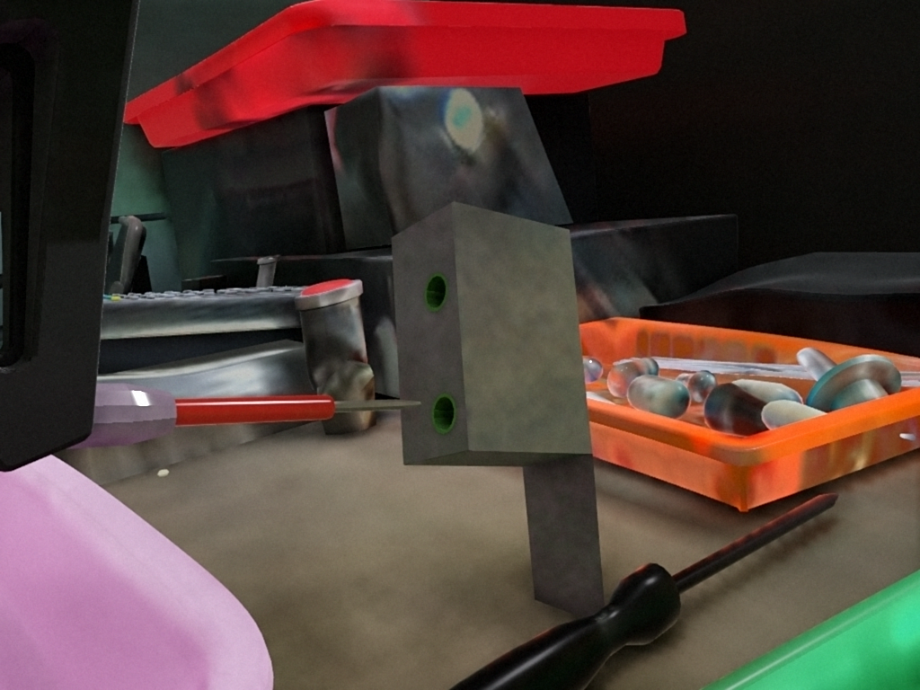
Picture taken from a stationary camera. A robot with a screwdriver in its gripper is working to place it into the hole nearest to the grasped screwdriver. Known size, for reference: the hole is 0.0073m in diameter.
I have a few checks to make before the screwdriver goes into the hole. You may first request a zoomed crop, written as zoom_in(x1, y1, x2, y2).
zoom_in(280, 300, 490, 510)
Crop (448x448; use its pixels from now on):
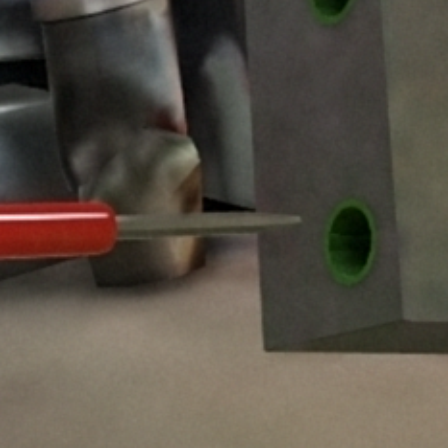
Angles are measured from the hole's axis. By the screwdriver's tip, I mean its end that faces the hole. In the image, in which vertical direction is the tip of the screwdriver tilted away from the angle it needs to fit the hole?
Up
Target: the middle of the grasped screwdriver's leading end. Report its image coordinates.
(298, 221)
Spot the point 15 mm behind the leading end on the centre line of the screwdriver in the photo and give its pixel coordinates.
(169, 225)
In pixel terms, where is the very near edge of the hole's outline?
(371, 243)
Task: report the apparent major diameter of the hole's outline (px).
72
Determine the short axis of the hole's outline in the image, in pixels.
42
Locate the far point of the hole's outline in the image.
(328, 240)
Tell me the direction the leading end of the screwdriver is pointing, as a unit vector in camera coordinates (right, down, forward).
[0.78, 0.01, 0.62]
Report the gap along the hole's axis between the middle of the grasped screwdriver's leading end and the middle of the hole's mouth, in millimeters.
6.1
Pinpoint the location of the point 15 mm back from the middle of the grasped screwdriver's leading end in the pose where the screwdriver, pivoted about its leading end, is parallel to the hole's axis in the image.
(169, 212)
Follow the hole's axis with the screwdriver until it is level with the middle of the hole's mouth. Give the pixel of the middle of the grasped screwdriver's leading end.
(347, 224)
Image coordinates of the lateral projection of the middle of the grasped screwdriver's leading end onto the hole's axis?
(300, 239)
